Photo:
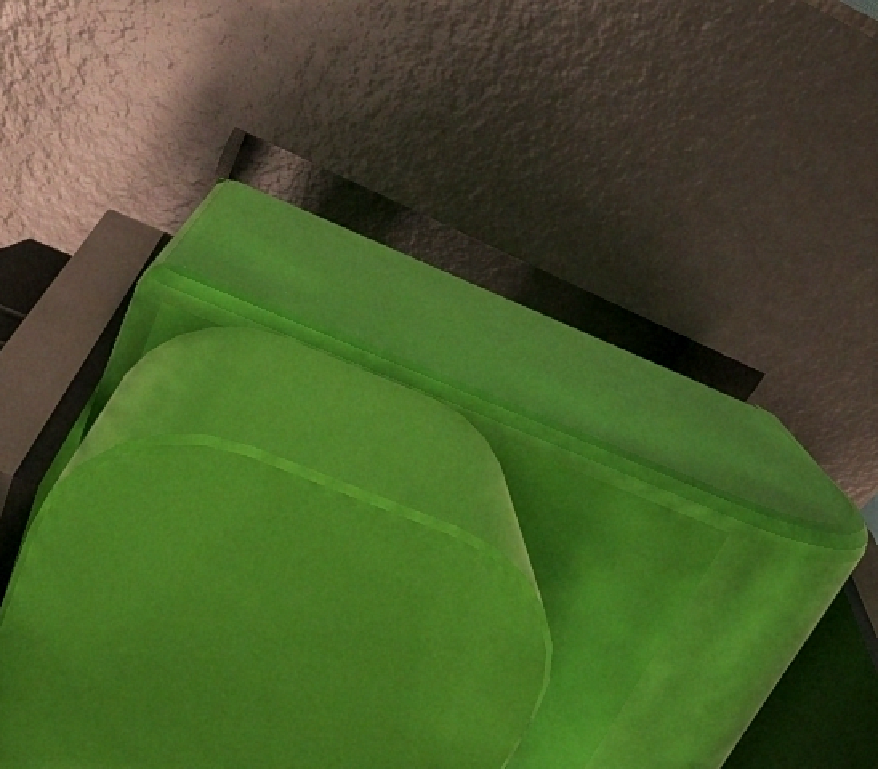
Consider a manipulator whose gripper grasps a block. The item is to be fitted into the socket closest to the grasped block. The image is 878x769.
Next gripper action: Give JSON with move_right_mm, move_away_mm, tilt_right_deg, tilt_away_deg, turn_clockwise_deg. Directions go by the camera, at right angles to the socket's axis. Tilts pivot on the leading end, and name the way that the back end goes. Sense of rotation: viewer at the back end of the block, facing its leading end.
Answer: {"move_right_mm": -1.0, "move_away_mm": 0.4, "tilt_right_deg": -5, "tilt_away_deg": 14, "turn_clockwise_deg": 1}
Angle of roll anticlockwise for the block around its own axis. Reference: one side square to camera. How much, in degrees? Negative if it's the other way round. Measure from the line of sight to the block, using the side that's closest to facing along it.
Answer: -26
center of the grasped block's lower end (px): [381, 545]
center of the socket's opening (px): [385, 465]
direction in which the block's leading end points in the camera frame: [0.00, -0.34, 0.94]
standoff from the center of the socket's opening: 15.1 mm
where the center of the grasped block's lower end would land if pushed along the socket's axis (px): [394, 464]
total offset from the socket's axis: 1.1 mm
